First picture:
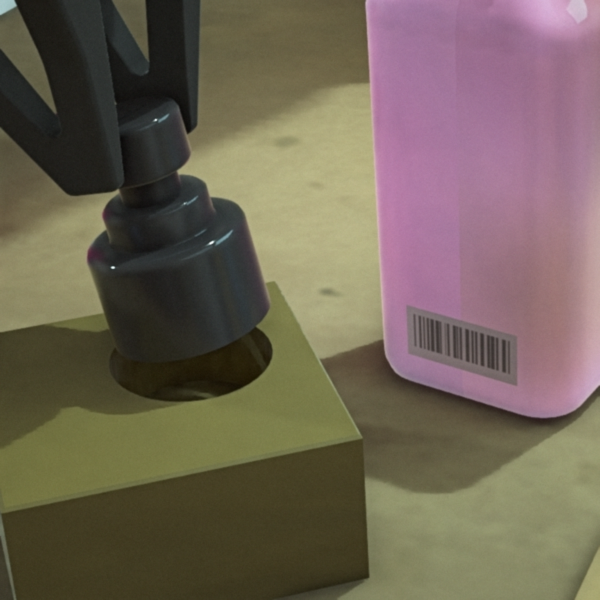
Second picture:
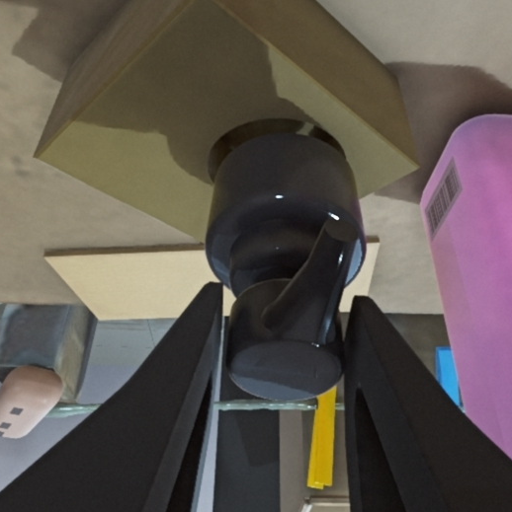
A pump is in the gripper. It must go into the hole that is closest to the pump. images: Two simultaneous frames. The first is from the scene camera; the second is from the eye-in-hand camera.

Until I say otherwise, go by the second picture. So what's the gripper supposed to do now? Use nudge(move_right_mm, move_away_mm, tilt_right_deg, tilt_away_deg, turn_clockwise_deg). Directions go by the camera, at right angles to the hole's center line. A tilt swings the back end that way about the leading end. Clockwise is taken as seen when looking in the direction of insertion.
nudge(-2.0, 0.0, 1, 12, 0)
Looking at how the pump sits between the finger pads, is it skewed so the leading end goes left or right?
Left
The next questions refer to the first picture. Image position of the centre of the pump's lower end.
(192, 321)
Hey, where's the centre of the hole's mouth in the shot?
(190, 356)
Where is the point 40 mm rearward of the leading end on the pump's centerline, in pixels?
(139, 154)
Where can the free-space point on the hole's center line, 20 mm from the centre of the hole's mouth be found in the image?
(182, 277)
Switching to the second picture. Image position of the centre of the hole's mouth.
(276, 168)
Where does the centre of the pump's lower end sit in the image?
(284, 191)
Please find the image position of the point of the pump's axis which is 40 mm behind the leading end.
(285, 327)
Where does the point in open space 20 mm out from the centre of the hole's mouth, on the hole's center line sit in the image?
(277, 232)
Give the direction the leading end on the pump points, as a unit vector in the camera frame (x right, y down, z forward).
[0.05, -0.60, 0.80]
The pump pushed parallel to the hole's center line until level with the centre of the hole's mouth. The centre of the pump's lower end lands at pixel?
(284, 168)
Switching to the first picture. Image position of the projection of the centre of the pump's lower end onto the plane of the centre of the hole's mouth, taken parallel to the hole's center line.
(195, 351)
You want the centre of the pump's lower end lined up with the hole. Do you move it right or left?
Left
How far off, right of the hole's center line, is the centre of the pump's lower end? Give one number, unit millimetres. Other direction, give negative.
1
